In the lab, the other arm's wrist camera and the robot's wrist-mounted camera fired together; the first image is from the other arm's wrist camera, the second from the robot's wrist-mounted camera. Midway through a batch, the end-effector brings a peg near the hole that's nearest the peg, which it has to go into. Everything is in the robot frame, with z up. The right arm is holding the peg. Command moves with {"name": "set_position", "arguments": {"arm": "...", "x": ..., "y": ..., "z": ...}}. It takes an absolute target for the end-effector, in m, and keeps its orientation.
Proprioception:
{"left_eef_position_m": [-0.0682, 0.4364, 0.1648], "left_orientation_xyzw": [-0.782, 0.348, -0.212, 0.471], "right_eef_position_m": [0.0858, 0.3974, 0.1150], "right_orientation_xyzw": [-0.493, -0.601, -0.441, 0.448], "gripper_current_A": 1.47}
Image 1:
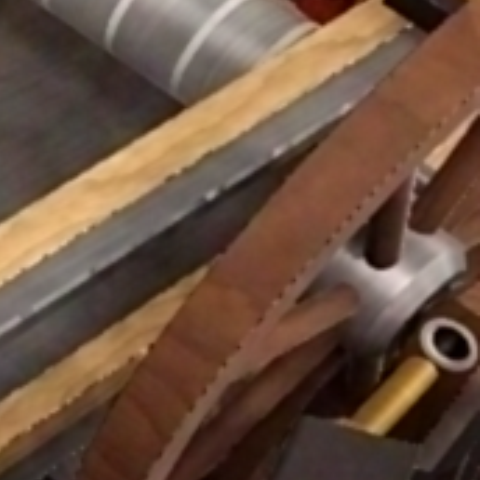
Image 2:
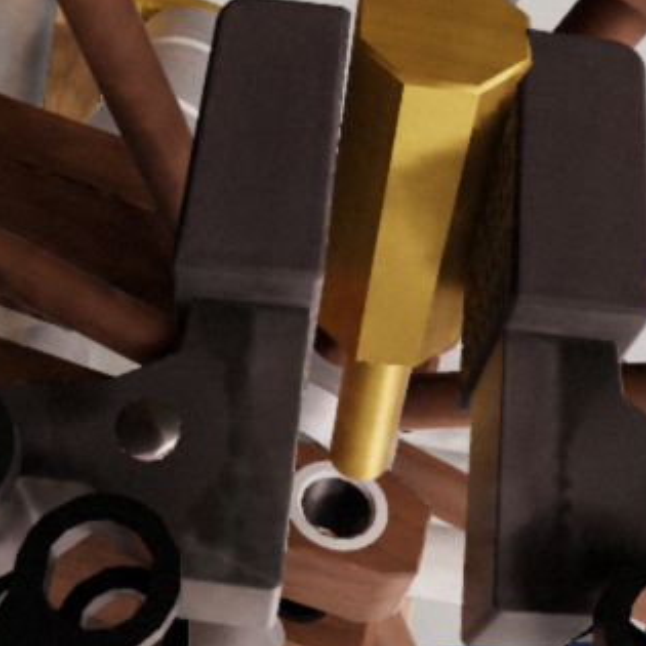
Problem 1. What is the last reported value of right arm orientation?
[-0.493, -0.601, -0.441, 0.448]
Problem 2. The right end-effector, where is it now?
[0.0858, 0.3974, 0.1150]
